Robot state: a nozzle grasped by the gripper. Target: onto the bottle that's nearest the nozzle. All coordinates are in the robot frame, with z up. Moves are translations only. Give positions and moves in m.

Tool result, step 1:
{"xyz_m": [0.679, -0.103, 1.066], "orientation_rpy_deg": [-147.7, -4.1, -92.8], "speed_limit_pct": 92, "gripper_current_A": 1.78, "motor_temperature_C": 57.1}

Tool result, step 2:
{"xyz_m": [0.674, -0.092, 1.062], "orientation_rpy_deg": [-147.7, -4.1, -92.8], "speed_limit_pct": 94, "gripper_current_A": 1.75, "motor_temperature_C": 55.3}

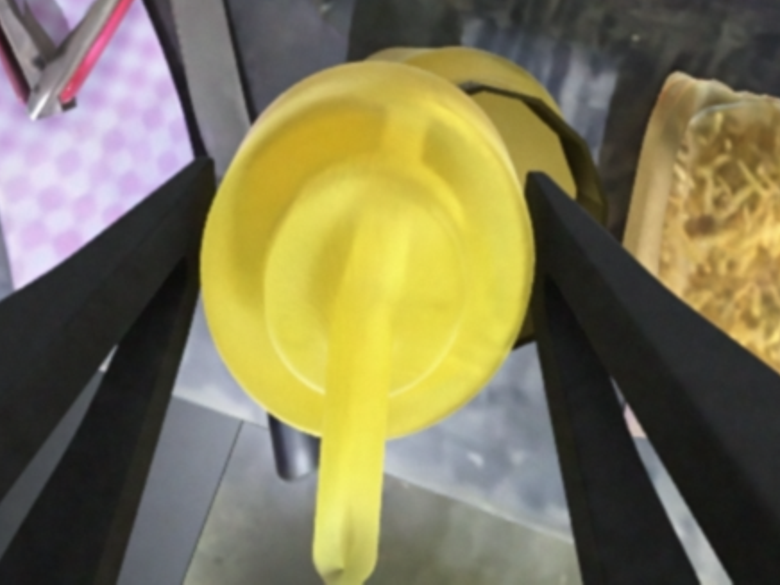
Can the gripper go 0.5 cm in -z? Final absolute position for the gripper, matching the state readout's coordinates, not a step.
[0.674, -0.092, 1.057]

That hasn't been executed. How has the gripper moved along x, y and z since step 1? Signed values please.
[-0.005, 0.011, -0.004]

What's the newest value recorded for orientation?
[-147.7, -4.1, -92.8]
